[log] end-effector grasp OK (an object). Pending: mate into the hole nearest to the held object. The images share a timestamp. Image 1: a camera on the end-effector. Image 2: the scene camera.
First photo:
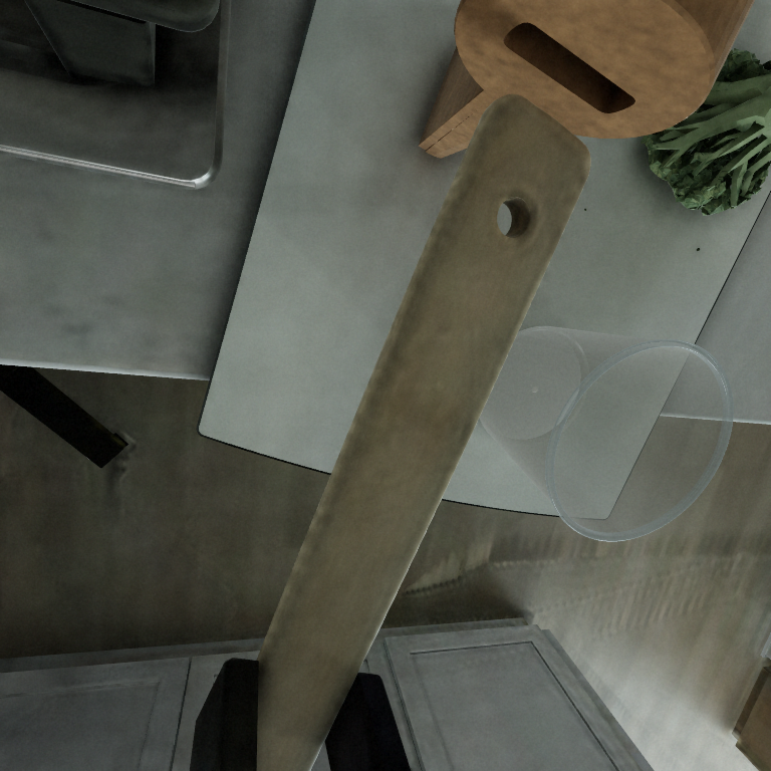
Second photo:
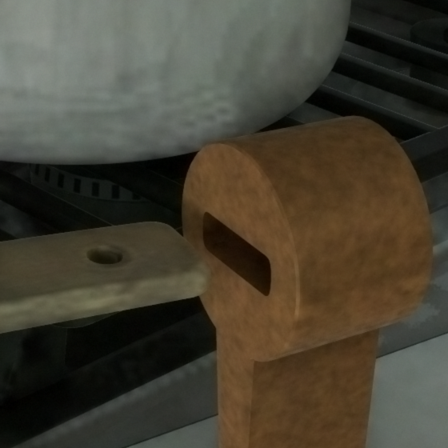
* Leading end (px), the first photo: (548, 120)
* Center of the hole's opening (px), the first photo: (569, 72)
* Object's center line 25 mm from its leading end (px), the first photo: (494, 241)
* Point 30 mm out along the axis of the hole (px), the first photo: (505, 221)
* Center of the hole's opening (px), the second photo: (235, 253)
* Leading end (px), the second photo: (192, 254)
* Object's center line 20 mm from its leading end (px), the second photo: (105, 269)
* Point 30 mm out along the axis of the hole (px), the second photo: (110, 283)
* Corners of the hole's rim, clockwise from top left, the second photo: (202, 208), (271, 260), (270, 300), (202, 246)
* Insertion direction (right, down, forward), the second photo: [0.79, -0.22, 0.57]
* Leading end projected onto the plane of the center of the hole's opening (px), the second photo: (233, 245)
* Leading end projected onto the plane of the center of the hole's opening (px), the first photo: (571, 66)
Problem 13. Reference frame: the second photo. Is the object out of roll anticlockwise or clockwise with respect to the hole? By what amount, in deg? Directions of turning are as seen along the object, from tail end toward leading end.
Clockwise, 3 degrees
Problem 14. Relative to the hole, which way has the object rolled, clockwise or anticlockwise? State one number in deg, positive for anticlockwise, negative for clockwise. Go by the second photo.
-3
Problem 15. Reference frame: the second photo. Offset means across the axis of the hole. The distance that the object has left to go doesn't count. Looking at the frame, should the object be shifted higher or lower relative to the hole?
Lower
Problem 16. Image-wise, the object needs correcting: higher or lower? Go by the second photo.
Lower
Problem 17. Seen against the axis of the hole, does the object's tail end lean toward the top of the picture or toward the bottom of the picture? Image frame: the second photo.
Up
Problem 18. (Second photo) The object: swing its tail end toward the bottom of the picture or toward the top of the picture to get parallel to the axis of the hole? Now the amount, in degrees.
Down, 4 degrees
